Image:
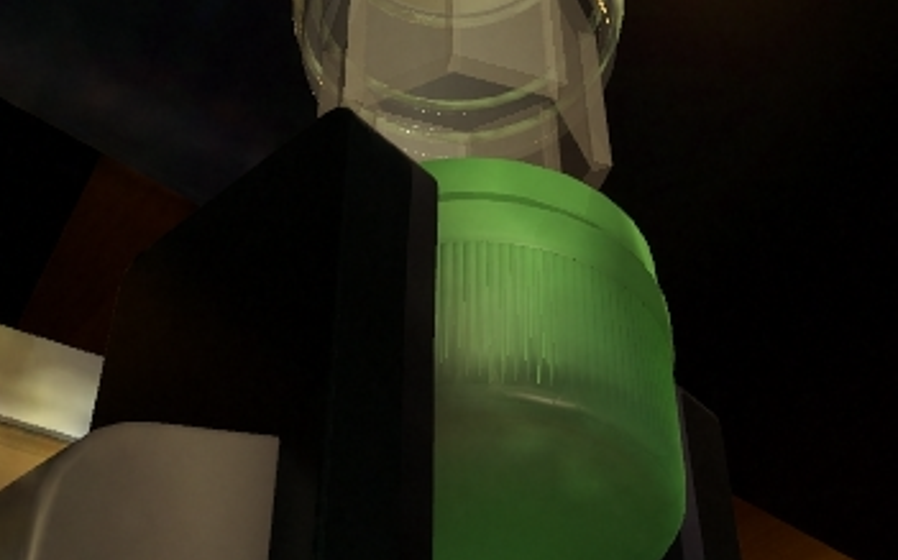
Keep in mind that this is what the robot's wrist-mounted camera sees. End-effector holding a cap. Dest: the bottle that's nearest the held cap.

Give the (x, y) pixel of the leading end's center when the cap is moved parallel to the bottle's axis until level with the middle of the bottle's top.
(465, 205)
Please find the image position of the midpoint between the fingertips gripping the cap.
(430, 331)
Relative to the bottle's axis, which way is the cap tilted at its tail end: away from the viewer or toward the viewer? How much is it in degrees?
Away, 1°
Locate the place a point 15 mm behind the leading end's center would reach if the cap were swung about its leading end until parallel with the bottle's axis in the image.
(472, 474)
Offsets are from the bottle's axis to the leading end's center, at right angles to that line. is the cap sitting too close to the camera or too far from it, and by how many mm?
too far from the camera, 3.1 mm
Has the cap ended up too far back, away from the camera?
Yes
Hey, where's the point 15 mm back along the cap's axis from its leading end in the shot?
(470, 477)
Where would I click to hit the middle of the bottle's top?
(461, 173)
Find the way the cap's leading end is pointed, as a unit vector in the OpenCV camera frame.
[0.02, -0.74, 0.68]
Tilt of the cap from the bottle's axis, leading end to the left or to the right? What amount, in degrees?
0°
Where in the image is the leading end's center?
(467, 292)
